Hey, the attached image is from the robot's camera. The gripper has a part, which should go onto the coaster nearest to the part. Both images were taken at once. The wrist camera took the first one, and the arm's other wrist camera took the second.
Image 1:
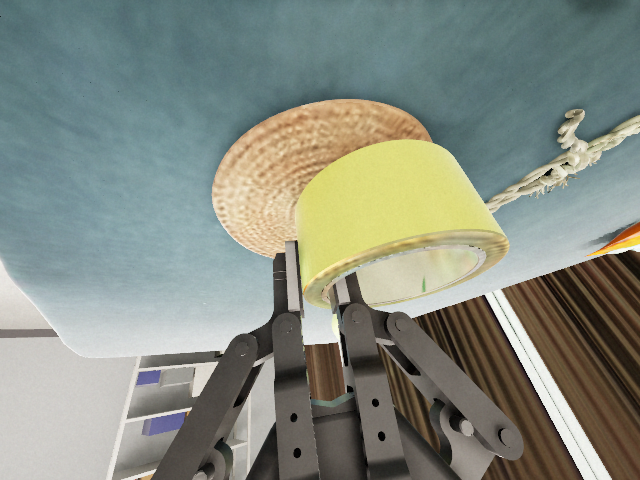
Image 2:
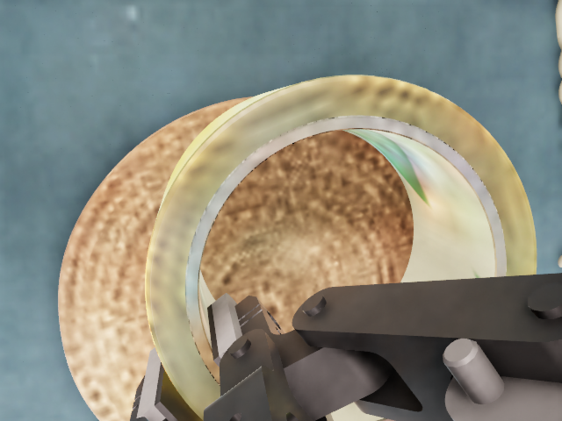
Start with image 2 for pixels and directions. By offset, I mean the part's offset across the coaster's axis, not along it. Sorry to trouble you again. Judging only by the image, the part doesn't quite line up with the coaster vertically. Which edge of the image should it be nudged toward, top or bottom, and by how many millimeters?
Bottom, 29.8 mm
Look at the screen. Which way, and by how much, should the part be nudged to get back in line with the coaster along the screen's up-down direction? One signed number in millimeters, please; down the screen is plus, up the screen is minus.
+29.8 mm
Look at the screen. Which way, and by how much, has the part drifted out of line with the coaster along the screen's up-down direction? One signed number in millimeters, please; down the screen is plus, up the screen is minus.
-29.8 mm
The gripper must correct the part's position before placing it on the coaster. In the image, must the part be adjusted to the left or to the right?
To the left
